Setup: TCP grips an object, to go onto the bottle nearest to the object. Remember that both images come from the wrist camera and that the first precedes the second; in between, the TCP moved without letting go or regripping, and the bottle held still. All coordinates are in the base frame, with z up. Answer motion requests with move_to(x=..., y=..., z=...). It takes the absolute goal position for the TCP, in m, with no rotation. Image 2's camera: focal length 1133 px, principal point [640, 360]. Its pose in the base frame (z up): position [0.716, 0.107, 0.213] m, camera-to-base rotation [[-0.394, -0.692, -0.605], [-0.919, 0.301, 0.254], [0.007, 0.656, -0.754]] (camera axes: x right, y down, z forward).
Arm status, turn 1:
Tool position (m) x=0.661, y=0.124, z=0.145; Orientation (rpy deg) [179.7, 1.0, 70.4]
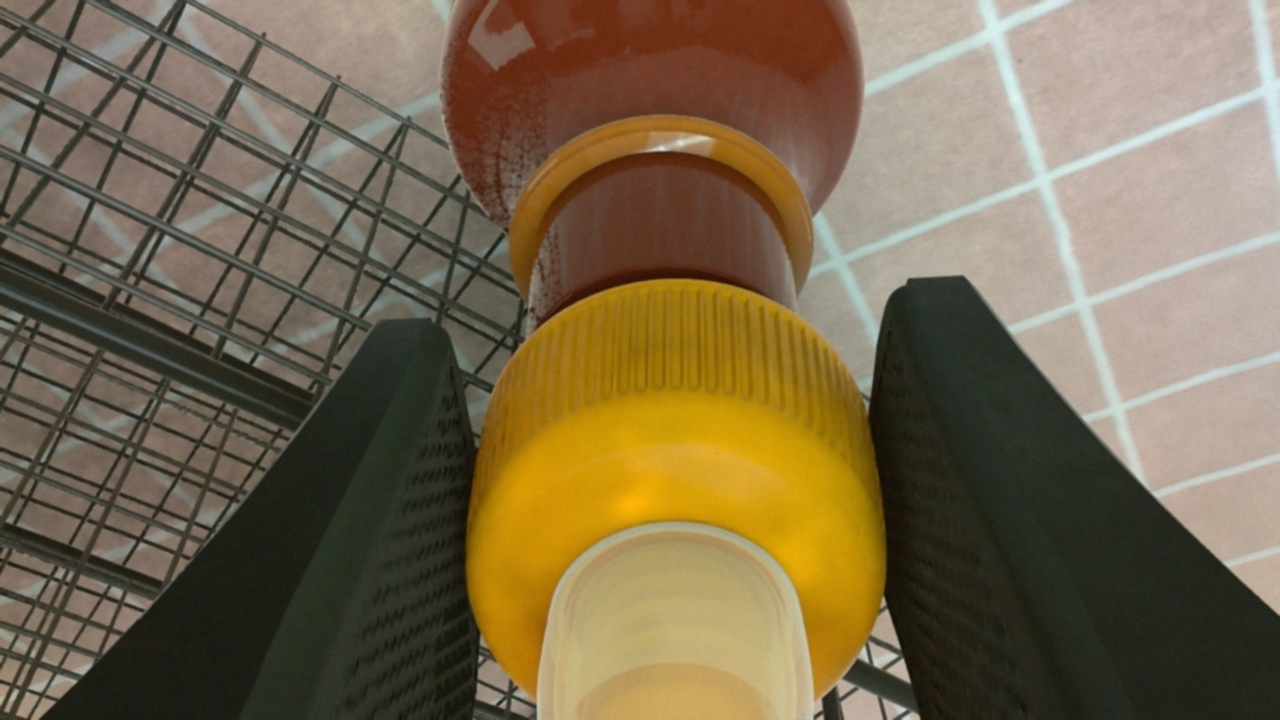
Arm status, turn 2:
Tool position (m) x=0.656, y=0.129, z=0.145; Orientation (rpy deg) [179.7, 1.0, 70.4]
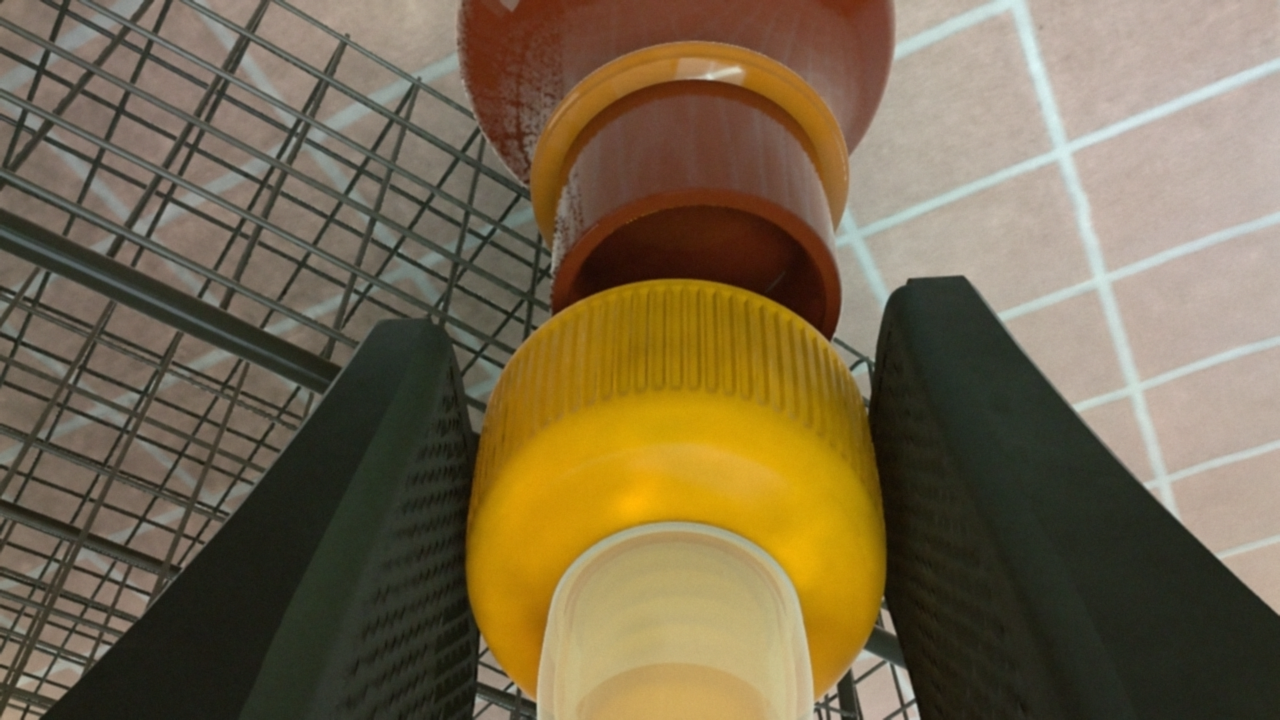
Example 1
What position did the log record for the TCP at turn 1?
x=0.661, y=0.124, z=0.145
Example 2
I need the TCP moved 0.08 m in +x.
move_to(x=0.736, y=0.129, z=0.145)
